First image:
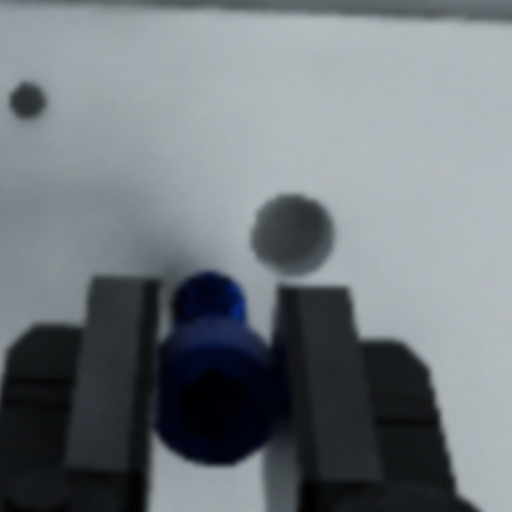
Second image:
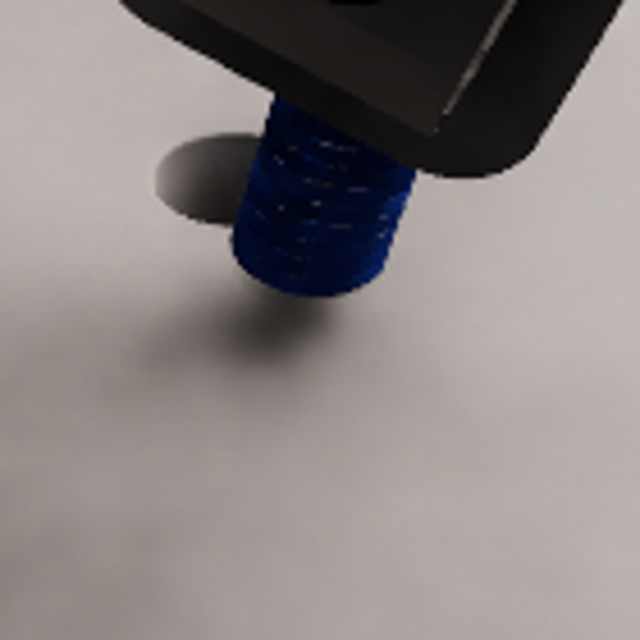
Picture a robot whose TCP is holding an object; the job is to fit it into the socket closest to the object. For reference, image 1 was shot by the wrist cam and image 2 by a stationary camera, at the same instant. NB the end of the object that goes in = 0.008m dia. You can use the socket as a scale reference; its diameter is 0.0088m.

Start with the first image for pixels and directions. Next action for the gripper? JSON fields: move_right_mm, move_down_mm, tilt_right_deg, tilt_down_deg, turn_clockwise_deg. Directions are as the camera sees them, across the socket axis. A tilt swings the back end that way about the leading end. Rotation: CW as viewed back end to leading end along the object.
{"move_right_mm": 9.2, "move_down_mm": -7.2, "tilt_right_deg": 1, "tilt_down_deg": -10, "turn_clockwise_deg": 0}
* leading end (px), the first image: x=208, y=306
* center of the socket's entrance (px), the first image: x=292, y=235
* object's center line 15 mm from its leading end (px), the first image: x=211, y=356
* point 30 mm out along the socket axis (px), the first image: x=320, y=276
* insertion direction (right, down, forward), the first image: [-0.02, -0.24, 0.97]
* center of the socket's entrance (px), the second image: x=237, y=177
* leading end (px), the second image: x=307, y=252
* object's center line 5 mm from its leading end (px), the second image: x=330, y=183
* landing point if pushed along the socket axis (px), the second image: x=303, y=300
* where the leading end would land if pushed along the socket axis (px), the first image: x=207, y=302
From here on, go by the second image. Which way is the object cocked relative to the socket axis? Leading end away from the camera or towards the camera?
away
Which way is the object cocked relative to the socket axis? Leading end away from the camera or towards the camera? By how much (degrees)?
4° away
